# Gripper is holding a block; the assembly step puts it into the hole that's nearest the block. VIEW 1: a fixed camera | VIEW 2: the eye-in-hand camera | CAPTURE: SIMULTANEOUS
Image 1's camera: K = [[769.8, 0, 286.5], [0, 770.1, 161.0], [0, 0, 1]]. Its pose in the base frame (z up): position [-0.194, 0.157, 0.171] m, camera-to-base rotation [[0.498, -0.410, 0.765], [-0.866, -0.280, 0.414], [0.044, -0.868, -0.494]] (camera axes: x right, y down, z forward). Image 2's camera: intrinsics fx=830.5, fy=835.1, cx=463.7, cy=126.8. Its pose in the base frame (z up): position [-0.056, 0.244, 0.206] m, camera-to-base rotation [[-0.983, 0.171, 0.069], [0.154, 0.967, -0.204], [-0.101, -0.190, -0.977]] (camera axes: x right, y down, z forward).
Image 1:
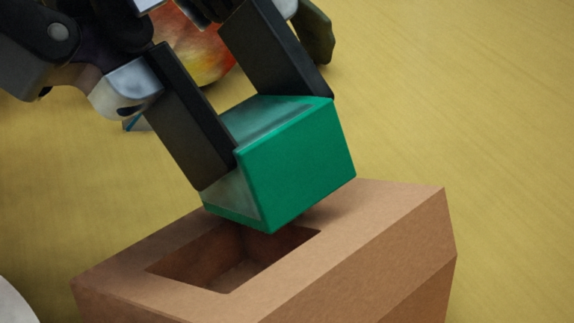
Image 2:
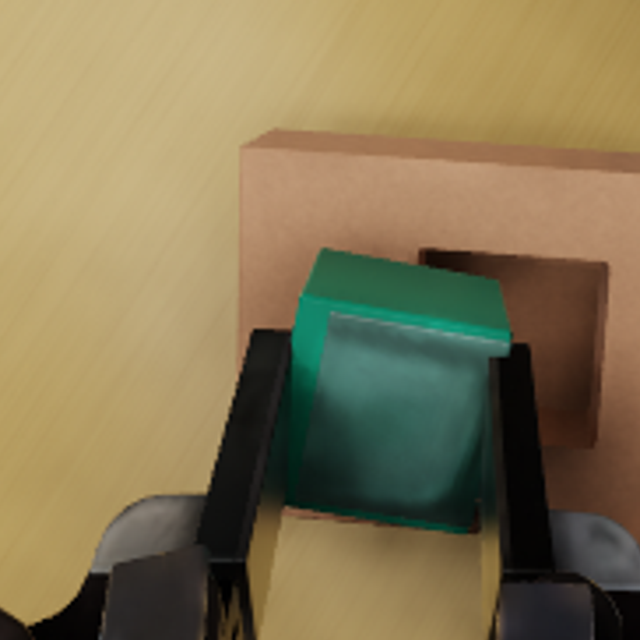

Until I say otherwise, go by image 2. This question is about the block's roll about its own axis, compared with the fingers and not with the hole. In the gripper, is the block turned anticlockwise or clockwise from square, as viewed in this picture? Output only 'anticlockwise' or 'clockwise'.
clockwise

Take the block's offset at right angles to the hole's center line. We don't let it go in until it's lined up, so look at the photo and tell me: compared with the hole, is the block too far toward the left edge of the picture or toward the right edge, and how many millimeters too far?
Toward the left edge, 21 mm

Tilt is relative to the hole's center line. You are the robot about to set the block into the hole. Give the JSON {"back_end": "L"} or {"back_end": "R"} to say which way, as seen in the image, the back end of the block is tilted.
{"back_end": "R"}

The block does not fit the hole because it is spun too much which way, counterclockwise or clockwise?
clockwise

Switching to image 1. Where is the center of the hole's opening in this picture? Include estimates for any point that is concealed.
(231, 250)

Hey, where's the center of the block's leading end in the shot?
(279, 194)

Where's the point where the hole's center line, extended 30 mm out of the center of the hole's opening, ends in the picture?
(202, 152)

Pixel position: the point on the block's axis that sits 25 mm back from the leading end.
(251, 118)

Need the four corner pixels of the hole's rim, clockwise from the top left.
(141, 270), (235, 215), (323, 230), (225, 295)

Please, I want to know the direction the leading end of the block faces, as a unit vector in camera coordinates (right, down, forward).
[0.31, 0.87, 0.38]

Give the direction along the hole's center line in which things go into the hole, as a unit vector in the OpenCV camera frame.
[0.24, 0.92, 0.31]

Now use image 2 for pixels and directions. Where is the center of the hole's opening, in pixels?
(507, 349)

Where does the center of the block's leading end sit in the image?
(392, 352)

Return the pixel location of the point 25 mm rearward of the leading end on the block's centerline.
(386, 420)

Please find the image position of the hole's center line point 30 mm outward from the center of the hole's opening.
(505, 429)

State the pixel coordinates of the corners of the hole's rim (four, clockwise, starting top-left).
(417, 247), (612, 262), (596, 449), (408, 433)

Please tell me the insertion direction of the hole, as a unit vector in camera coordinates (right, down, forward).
[0.07, -0.15, 0.99]

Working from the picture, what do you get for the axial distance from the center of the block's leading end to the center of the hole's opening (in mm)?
8 mm

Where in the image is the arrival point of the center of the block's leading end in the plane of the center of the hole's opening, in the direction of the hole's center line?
(399, 334)

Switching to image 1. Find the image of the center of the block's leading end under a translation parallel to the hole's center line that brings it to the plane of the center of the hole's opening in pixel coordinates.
(286, 218)

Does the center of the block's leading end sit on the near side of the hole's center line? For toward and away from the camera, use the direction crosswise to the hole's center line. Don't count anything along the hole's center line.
no

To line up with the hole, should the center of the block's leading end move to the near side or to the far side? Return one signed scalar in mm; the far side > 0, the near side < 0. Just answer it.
-12
